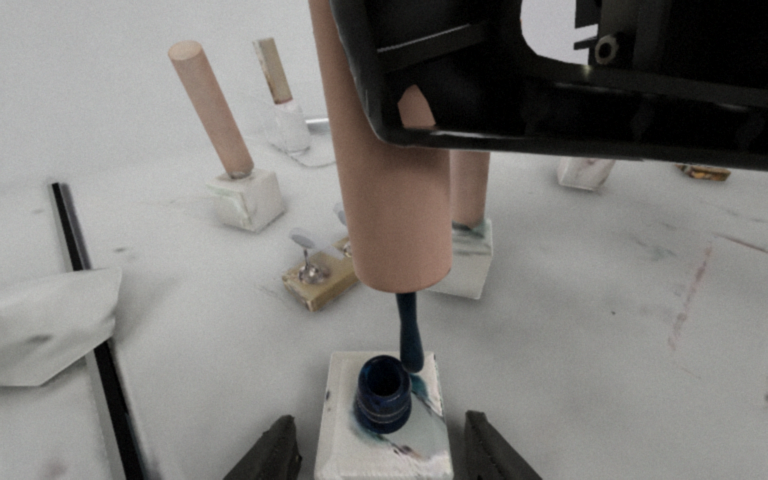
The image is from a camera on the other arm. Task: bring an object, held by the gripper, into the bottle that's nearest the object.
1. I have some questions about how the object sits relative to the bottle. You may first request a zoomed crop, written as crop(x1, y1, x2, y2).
crop(270, 260, 470, 460)
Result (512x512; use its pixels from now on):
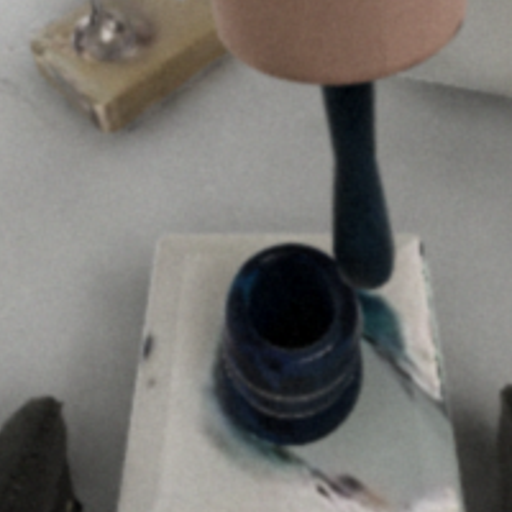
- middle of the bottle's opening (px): (291, 299)
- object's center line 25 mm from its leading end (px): (339, 7)
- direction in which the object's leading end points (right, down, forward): [0.11, 0.87, 0.47]
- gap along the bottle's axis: 0.0065 m
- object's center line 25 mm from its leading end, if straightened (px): (395, 52)
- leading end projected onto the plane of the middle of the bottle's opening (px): (361, 314)
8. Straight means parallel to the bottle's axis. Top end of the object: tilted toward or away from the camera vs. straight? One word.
away
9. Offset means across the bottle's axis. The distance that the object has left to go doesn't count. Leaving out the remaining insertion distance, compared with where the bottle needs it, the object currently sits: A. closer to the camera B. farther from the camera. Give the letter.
A
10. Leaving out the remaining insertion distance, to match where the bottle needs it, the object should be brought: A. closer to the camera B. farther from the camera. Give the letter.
B
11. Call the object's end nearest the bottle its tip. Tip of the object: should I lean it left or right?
Left.
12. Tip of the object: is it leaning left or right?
Right.
